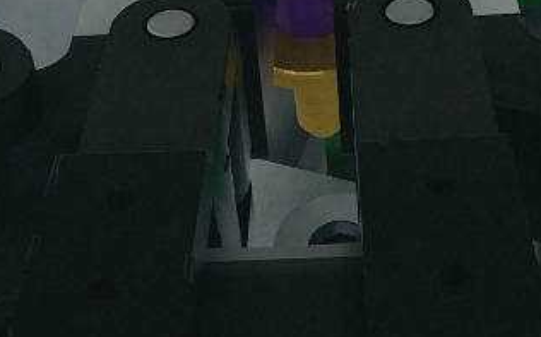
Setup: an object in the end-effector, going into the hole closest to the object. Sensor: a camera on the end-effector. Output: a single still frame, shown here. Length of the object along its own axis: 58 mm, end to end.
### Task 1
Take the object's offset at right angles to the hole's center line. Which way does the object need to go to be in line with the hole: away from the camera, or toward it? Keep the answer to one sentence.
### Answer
It needs to go away from the camera.

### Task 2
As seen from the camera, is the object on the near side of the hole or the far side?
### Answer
near
